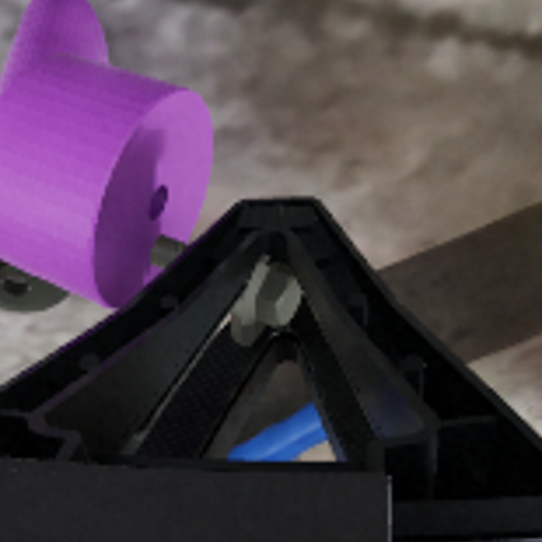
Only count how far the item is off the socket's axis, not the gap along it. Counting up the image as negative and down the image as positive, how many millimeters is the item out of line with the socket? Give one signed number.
+7.8 mm

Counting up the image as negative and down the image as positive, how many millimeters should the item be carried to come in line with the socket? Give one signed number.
-7.8 mm

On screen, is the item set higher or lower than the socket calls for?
lower

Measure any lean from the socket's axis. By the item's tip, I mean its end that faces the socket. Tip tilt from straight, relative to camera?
5.0° away from the camera.
